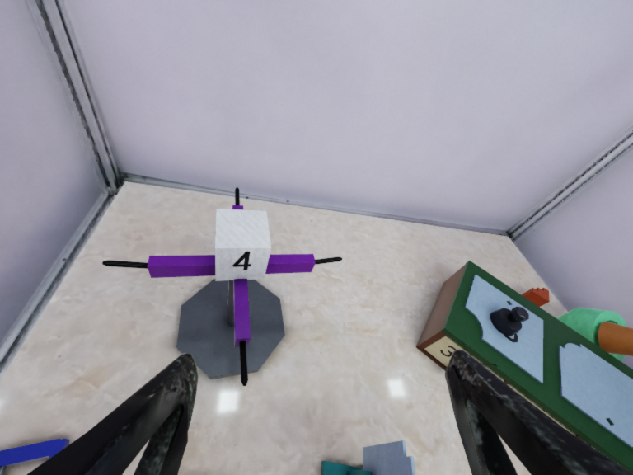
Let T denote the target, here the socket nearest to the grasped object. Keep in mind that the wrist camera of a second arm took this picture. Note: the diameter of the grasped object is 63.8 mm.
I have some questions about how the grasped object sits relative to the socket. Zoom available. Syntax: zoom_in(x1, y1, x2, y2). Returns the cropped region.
zoom_in(533, 300, 633, 400)
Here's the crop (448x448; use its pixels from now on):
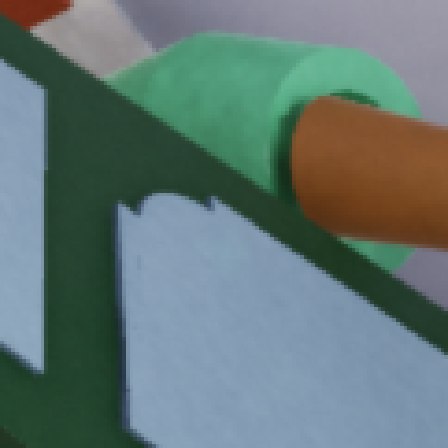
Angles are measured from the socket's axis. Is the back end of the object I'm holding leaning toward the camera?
No.
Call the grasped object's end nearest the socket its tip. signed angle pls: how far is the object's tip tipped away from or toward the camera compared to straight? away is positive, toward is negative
-8°
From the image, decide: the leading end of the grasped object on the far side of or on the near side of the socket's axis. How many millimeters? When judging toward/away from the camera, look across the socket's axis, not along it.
Unclear from this view: somewhere between 31.0 mm to the near side and 20.0 mm to the near side. I'd look again from closer, or from another side.
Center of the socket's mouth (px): (353, 163)
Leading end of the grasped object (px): (330, 165)
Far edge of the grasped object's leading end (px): (368, 173)
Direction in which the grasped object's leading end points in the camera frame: [-0.34, 0.09, 0.94]
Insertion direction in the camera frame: [-0.21, 0.11, 0.97]
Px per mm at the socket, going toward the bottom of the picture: 2.2
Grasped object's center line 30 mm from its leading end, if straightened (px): (418, 183)
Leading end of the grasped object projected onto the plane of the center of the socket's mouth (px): (317, 162)
